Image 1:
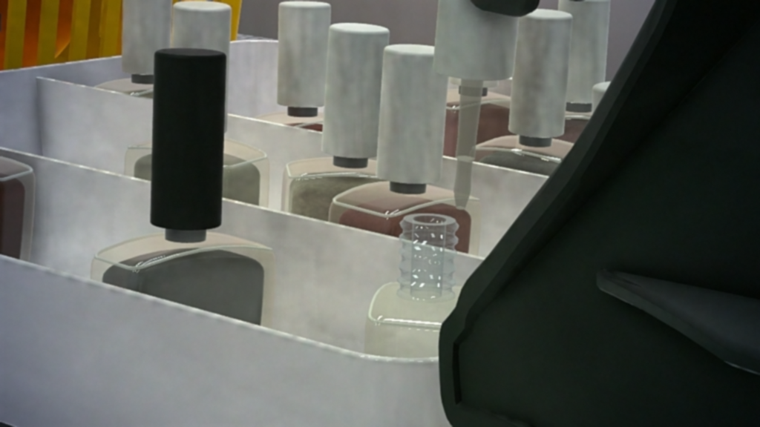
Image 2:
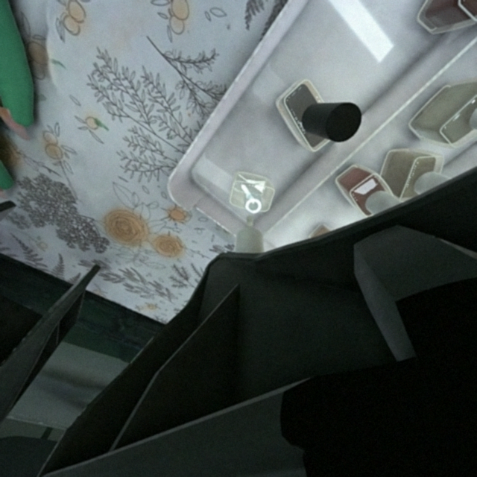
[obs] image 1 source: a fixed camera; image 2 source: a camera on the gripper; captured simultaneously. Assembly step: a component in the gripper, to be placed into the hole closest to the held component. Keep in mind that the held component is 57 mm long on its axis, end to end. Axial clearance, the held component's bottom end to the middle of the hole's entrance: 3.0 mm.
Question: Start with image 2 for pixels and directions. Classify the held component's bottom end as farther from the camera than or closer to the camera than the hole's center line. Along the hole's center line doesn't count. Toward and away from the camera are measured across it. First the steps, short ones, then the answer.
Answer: Image 2: leading end at x=250, y=216, hole at x=253, y=206
Image 1: leading end at x=460, y=207, hole at x=429, y=219
Let g be the gap along the axis, d the offset away from image 2's camera, and s the offset to the right in image 2
s ≈ -2.9 mm
In image 2 it looks 6.0 mm out along the axis: 0.4 g + 0.92 d + 0.02 s = 6.0
In image 1 it looks 2.5 mm out along the axis: 0.97 g + 0.05 d + 0.22 s = 2.5
Solving: g = 3.0 mm, d = 5.3 mm
=> Farther
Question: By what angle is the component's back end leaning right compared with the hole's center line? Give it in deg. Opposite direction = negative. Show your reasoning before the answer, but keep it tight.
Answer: Leading end at x=250, y=216
30 mm back along its center line: x=249, y=242
If it were straight, that would be at x=252, y=241
The difference has a component of 3.3 px left
At about 1.88 px/mm, that's 3.3 / 1.88 = 1.8 mm
Its back end leans asin(1.8 / 30) = 3° that way, so its leading end points right
=> -3
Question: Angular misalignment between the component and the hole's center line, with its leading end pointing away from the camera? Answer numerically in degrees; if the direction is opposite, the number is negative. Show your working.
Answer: Leading end at x=250, y=216
30 mm back along its center line: x=249, y=242
If it were straight, that would be at x=252, y=241
The difference has a component of 1.1 px farther from the camera
At about 1.57 px/mm, that's 1.1 / 1.57 = 0.7 mm
Its back end leans asin(0.7 / 30) = 1° that way, so its leading end points closer to the camera
=> -1
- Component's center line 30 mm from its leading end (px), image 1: x=474, y=56
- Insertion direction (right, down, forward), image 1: [-0.04, 0.97, 0.23]
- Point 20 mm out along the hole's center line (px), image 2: x=255, y=220
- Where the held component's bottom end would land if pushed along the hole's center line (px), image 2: x=249, y=214
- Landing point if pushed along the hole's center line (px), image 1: x=459, y=222
